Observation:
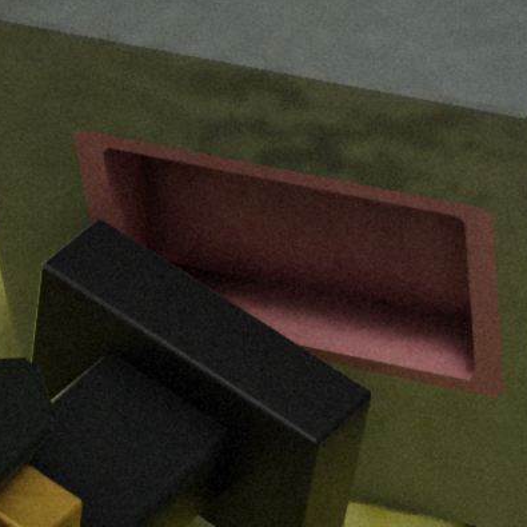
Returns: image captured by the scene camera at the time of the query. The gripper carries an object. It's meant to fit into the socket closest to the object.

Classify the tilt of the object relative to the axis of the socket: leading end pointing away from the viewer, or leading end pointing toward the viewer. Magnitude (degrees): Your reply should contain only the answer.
Away, 2°
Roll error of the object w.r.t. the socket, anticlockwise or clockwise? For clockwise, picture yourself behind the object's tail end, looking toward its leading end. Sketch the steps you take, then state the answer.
Across its leading end, its midline runs from (90,283) to (361,459)
Matched to the socket, that would run from (90,305) to (363,436)
So it's rolled about 10° clockwise
Answer: Clockwise
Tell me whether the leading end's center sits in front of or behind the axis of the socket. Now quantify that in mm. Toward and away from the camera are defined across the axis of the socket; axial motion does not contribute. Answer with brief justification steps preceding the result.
Leading end at (223,369), socket at (291,265)
Gap along the axis ≈ 16.8 mm
Pushed straight in, it lands at (263,287)
Its miss has a component of 32.3 px away from the viewer
Scale that way ≈ 4.17 px/mm
Offset = 32.3 / 4.17 = 7.7 mm
Answer: Behind, 7.7 mm
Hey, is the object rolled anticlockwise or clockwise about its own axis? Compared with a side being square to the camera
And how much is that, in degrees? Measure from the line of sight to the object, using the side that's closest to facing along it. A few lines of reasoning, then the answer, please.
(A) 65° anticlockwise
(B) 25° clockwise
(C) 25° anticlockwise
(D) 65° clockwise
Across its leading end, its midline runs from (90,283) to (361,459)
Square to the camera, that would run from (109,241) to (337,498)
So it's rolled about 25° anticlockwise
Answer: C
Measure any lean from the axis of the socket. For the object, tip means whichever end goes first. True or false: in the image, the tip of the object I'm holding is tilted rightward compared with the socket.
True
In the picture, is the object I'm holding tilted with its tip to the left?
No
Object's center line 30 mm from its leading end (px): (93,485)
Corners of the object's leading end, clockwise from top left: (99,212), (376,389), (346,525), (82,351)
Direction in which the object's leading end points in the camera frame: [0.57, -0.51, 0.64]
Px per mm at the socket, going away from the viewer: 4.2
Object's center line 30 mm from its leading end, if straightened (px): (148,525)
